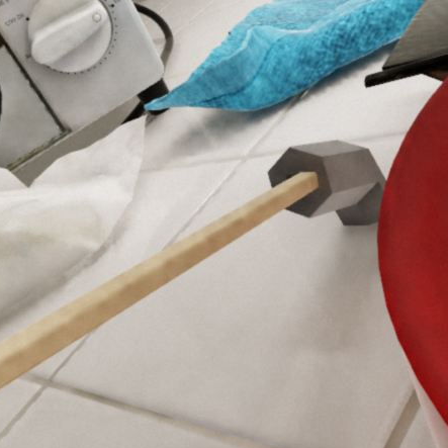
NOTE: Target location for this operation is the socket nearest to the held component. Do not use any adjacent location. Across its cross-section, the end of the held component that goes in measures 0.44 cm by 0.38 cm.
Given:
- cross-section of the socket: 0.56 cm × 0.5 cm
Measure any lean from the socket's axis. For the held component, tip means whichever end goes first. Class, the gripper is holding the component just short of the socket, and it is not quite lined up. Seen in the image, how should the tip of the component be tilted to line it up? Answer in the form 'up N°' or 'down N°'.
down 9°
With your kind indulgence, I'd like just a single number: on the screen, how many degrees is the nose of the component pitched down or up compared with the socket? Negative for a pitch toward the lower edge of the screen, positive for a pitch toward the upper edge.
+9°
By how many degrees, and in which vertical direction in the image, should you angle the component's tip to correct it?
9° down
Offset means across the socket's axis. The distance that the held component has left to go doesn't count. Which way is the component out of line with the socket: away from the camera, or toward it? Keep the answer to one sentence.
It is out of line toward the camera.
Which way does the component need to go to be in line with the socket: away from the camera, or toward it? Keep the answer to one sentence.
It needs to go away from the camera.
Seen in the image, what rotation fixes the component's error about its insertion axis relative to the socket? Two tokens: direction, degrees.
anticlockwise 13
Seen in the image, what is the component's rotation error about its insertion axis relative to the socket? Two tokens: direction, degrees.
clockwise 13
